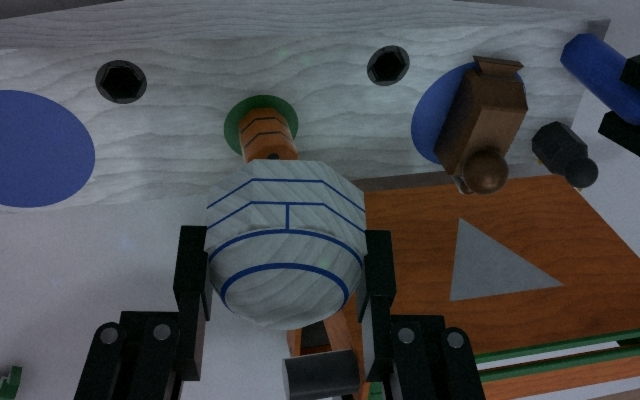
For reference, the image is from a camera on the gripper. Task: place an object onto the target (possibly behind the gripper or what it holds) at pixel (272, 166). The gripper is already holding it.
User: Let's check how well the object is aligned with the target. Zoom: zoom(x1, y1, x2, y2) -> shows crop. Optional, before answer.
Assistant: zoom(100, 0, 440, 340)
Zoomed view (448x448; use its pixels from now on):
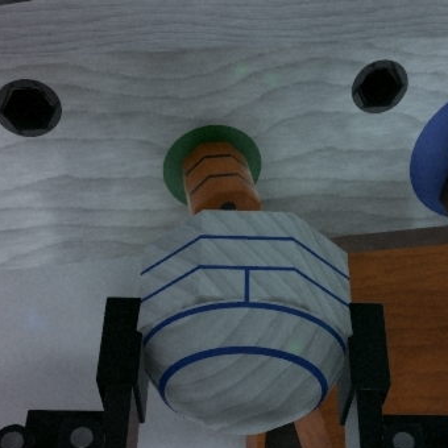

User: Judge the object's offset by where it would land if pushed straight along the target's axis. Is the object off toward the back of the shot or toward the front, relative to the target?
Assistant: Toward the front

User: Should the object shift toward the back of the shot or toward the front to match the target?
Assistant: Toward the back

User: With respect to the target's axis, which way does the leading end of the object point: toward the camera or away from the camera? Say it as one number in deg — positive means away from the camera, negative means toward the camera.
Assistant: -10

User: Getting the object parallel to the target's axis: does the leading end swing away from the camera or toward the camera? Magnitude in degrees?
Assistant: Away, 10°

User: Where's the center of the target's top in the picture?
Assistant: [227, 219]

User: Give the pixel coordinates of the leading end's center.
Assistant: [245, 274]

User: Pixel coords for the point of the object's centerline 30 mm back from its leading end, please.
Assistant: [243, 414]

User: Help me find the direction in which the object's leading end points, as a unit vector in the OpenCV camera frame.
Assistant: [-0.02, -0.79, 0.61]

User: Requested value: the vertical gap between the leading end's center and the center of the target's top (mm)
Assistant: 25 mm

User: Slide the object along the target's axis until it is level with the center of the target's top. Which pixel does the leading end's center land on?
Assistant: [224, 202]
